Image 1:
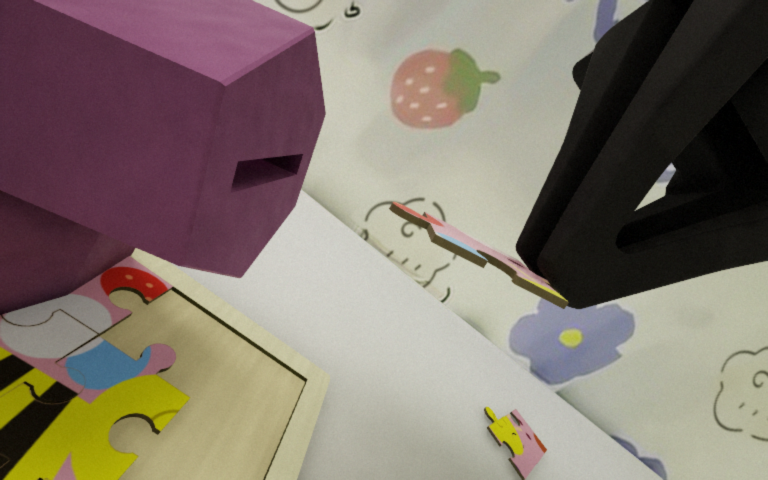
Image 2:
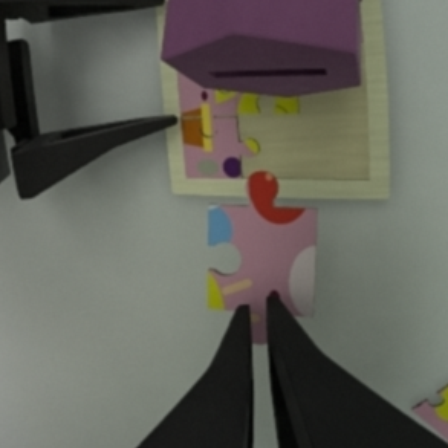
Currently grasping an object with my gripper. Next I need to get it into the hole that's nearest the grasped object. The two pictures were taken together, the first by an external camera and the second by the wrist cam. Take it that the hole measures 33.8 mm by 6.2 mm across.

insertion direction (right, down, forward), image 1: [-0.92, -0.40, -0.02]
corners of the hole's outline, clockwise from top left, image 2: (207, 72), (325, 68), (327, 75), (215, 77)
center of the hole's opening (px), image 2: (267, 73)
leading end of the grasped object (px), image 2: (261, 170)
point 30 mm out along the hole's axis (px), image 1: (394, 221)
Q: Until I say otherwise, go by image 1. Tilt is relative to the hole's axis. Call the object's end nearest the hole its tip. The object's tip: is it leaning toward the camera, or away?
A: toward
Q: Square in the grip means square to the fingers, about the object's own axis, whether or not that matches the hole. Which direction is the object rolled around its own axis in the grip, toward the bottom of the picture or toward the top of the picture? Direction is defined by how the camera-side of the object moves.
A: down
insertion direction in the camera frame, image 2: [0.07, -0.99, 0.12]
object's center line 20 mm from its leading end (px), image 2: (261, 245)
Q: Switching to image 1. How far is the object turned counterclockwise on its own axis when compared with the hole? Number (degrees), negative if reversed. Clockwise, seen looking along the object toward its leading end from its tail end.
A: -5
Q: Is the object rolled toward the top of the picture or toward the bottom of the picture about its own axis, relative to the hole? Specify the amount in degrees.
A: up, 5 deg
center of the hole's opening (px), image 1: (274, 169)
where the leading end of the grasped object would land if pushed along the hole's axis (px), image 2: (267, 69)
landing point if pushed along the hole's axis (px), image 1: (279, 156)
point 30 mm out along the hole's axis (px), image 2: (261, 179)
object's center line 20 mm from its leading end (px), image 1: (466, 243)
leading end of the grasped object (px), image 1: (390, 205)
